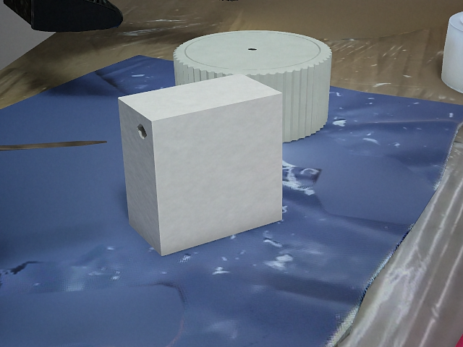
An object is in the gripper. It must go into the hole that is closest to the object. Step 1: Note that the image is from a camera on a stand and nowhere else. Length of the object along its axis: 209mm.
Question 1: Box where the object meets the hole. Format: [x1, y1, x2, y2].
[10, 50, 180, 220]
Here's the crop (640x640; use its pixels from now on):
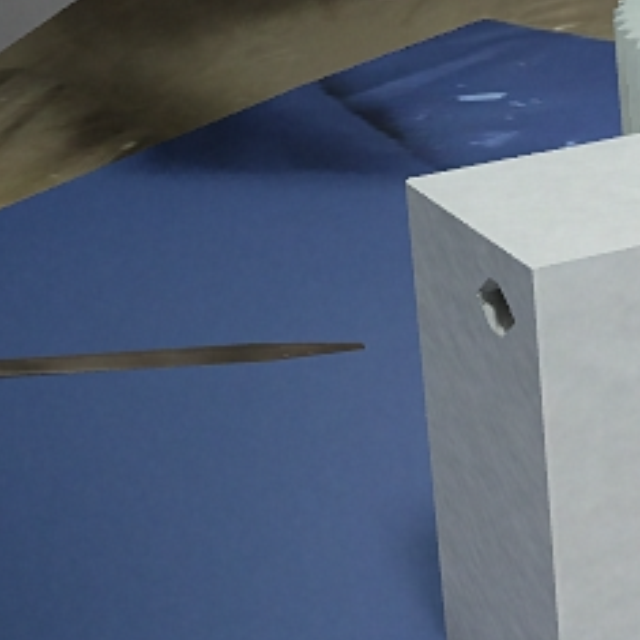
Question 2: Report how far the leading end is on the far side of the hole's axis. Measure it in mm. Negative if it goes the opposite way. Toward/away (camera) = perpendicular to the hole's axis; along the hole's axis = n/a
-7
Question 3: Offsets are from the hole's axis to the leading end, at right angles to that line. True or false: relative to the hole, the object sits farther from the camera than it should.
False
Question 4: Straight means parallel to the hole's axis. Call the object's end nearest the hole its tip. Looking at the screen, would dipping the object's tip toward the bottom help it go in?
No
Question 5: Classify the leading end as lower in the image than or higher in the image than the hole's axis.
lower
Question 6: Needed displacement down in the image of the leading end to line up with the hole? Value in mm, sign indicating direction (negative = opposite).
-1
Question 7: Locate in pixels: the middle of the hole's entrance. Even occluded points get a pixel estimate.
x=496, y=307
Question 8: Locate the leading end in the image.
x=363, y=345
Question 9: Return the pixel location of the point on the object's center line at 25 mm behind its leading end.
x=103, y=362
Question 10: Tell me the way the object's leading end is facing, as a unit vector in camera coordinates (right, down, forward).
[0.89, -0.08, 0.45]
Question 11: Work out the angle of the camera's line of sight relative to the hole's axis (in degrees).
69.0°
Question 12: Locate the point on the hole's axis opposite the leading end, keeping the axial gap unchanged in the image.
x=338, y=342
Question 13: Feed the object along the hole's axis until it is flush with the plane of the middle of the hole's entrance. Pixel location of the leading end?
x=523, y=310
